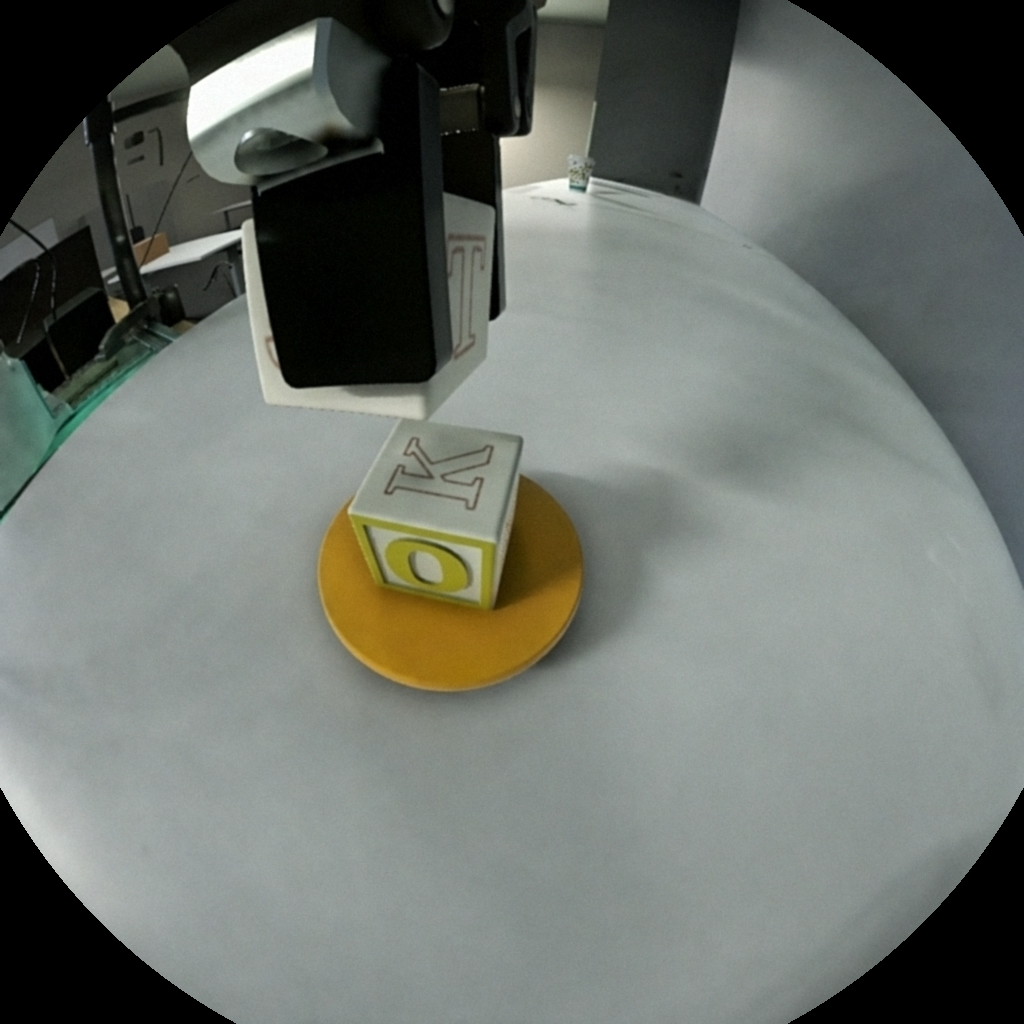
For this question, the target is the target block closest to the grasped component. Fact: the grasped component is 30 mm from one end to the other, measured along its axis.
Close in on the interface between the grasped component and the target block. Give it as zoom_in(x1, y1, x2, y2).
zoom_in(190, 190, 670, 670)
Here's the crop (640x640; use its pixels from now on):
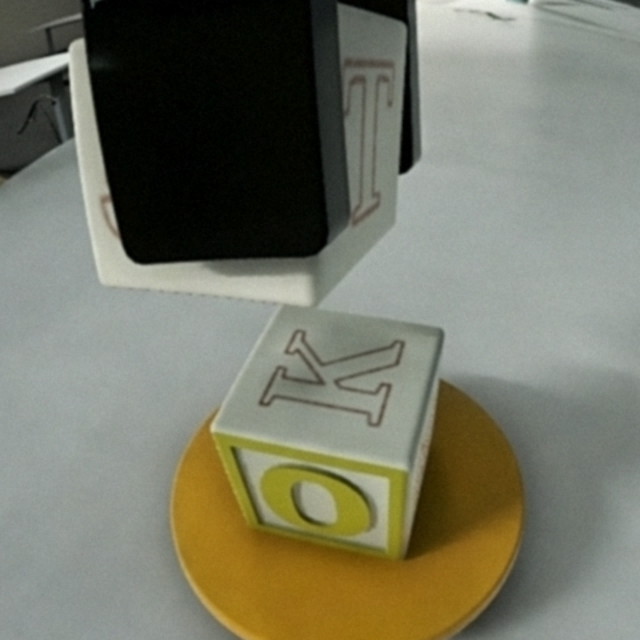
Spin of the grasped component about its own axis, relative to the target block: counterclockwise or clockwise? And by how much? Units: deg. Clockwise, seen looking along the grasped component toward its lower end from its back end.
Clockwise, 3 deg
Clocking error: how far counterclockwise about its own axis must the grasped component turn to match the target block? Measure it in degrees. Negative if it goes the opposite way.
3
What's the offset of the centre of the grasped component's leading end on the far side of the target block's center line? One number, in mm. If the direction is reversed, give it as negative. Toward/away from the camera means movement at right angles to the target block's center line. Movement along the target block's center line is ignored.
3.8
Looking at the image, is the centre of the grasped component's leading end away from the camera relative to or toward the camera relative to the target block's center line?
Away
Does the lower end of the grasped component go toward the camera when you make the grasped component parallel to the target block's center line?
No
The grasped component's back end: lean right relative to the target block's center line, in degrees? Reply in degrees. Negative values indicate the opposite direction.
3
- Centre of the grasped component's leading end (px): [257, 251]
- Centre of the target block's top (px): [334, 371]
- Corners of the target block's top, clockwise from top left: [279, 298], [447, 324], [412, 470], [205, 428]
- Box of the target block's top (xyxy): [205, 298, 447, 470]
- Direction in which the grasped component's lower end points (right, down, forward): [-0.07, 0.78, 0.62]
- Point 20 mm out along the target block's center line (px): [328, 261]
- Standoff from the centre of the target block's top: 20.5 mm
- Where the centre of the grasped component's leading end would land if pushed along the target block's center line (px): [274, 362]
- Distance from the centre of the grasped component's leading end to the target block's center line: 9.8 mm
